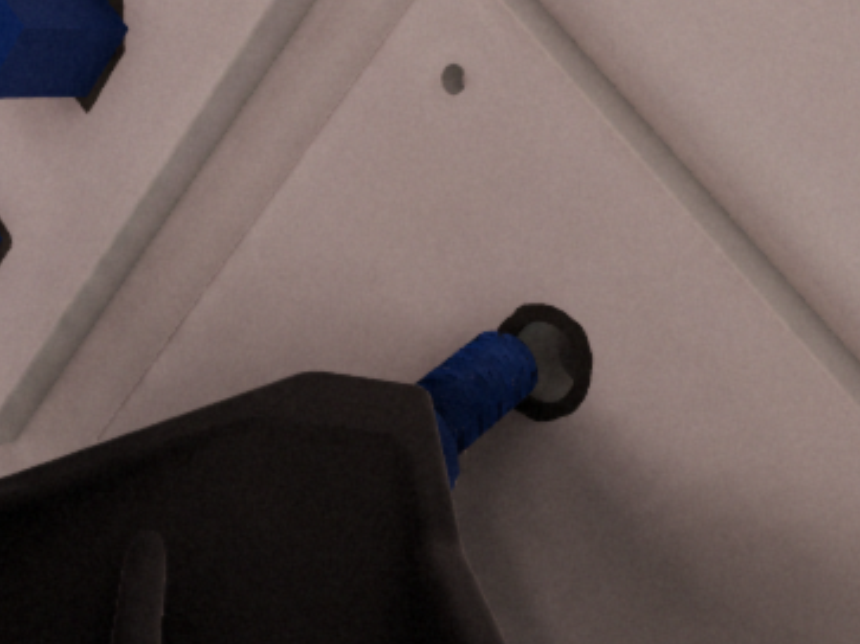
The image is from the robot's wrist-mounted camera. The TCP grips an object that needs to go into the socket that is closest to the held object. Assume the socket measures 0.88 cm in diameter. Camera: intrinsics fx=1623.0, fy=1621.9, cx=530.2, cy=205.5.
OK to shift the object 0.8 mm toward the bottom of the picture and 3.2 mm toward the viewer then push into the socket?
Not yet. Tilt the object's tail end 15° toward the top of the picture, pivoting on its leading end. Then make that move, and guide it straight in.
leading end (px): (503,365)
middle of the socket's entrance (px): (541,362)
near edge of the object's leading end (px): (534,356)
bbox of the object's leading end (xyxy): [469, 329, 538, 400]
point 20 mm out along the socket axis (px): (425,395)
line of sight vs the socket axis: 35°
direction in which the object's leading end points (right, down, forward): [0.47, -0.31, 0.83]
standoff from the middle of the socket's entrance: 2.3 mm
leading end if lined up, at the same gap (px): (528,366)
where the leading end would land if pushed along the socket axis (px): (516,361)
